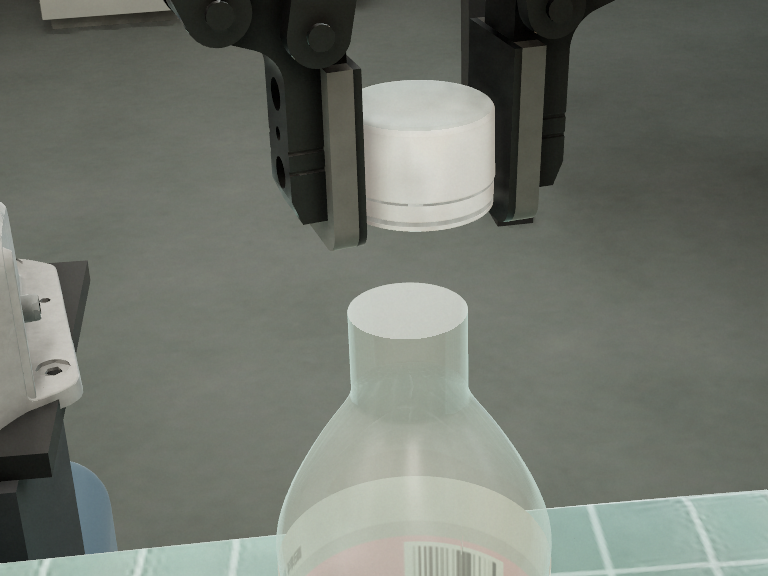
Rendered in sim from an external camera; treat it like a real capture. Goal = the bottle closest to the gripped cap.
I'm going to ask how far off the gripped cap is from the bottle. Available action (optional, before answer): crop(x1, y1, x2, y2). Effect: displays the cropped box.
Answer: crop(210, 50, 580, 420)
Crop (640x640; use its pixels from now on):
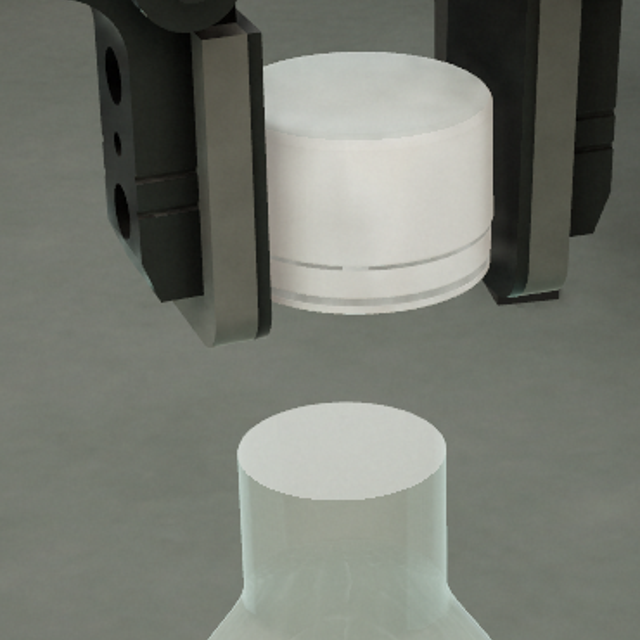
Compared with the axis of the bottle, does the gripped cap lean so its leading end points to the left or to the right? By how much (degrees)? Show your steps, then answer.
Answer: Leading end at (359, 260)
20 mm back along its center line: (357, 99)
If it were straight, that would be at (355, 99)
The difference has a component of 2.3 px to the right
At about 8.78 px/mm, that's 2.3 / 8.78 = 0.3 mm
Its back end leans asin(0.3 / 20) = 1° that way, so its leading end points to the left
Final answer: 1° left
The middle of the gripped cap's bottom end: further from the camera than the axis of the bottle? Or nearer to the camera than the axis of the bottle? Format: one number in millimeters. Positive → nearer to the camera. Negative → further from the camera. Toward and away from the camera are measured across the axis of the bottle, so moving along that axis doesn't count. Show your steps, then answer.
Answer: Leading end at (359, 260), bottle at (341, 449)
Gap along the axis ≈ 27.4 mm
Pushed straight on, it lands at (363, 465)
Its miss has a component of 16.3 px nearer to the camera
Scale that way ≈ 3.83 px/mm
Offset = 16.3 / 3.83 = 4.3 mm
Final answer: +4.3
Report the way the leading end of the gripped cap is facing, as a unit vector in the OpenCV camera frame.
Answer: [0.02, 0.89, 0.45]
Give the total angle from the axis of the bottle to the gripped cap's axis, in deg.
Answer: 1
